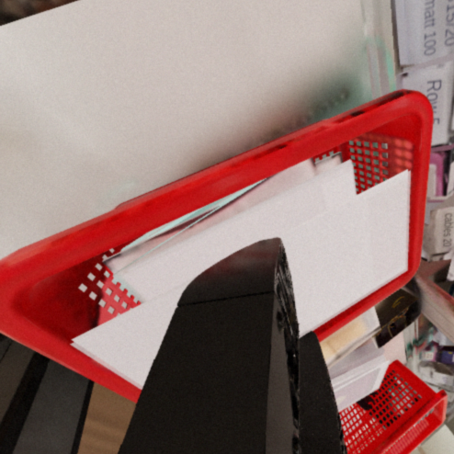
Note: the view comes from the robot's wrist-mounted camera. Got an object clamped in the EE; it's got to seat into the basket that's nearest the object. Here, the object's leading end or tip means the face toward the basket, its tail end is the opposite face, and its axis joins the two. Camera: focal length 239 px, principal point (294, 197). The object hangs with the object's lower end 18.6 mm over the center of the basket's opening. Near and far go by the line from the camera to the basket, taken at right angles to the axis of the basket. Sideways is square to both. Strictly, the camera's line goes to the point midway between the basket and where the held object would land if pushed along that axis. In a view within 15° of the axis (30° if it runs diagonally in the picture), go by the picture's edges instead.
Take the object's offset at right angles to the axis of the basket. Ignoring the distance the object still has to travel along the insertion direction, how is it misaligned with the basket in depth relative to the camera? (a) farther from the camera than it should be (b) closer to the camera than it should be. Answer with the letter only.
b
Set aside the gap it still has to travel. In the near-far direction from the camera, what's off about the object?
It's too near the camera.
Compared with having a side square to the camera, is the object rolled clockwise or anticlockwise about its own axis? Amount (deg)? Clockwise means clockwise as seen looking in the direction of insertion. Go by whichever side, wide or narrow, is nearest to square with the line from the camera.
clockwise, 4°
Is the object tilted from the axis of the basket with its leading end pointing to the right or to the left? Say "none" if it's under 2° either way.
none
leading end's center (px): (291, 292)
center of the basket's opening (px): (294, 281)
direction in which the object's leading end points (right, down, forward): [-0.42, -0.42, 0.81]
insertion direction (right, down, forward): [-0.42, -0.42, 0.80]
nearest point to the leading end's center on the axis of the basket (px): (306, 302)
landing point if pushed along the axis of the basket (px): (279, 271)
